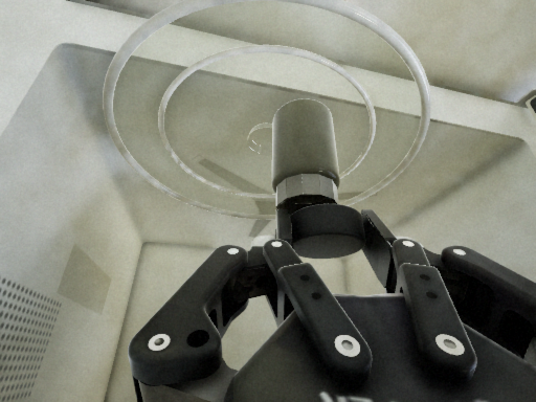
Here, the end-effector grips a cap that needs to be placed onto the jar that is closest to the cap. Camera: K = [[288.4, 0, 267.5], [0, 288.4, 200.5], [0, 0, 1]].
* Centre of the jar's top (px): [307, 209]
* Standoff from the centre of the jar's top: 6.3 mm

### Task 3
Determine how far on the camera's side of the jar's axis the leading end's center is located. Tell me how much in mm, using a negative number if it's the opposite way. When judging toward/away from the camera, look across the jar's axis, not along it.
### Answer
-1.8
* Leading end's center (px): [323, 219]
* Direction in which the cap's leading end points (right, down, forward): [0.01, -0.88, 0.48]
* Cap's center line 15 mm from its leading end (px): [325, 244]
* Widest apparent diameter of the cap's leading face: 75 px
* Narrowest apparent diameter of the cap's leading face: 31 px
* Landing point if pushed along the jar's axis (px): [322, 210]
